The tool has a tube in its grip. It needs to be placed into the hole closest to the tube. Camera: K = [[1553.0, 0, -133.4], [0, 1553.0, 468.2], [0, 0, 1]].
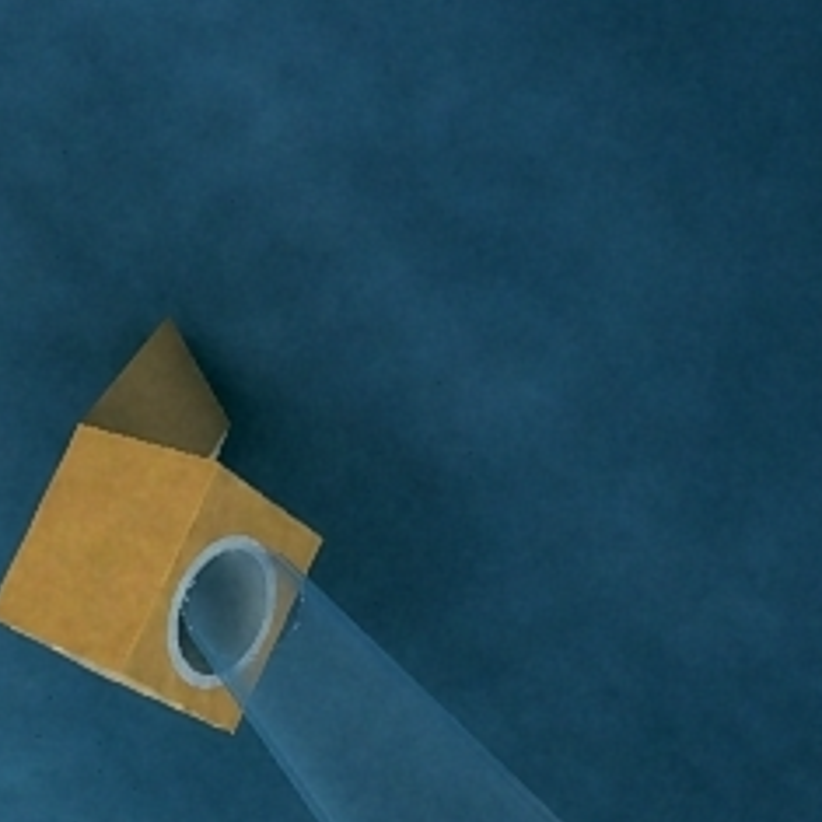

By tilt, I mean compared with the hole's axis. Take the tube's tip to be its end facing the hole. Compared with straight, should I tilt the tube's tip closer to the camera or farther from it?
Closer to the camera.
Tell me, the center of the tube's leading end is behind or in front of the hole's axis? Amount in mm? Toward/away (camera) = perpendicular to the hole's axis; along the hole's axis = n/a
in front, 4 mm
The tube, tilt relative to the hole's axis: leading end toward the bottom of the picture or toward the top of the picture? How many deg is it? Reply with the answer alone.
up, 11 deg
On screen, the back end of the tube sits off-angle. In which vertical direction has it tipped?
Down
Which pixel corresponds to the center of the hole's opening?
x=223, y=612
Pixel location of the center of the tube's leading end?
x=243, y=603
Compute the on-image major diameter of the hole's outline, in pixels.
131 px
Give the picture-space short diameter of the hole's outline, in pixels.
83 px
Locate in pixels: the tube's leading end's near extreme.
x=190, y=575
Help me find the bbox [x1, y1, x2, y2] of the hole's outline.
[177, 549, 267, 674]
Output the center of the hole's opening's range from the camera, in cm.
25.6 cm
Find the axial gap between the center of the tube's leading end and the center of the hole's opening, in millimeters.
6 mm
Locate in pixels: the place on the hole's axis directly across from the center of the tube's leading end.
x=251, y=622
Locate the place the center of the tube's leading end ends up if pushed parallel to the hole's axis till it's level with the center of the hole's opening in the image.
x=215, y=593
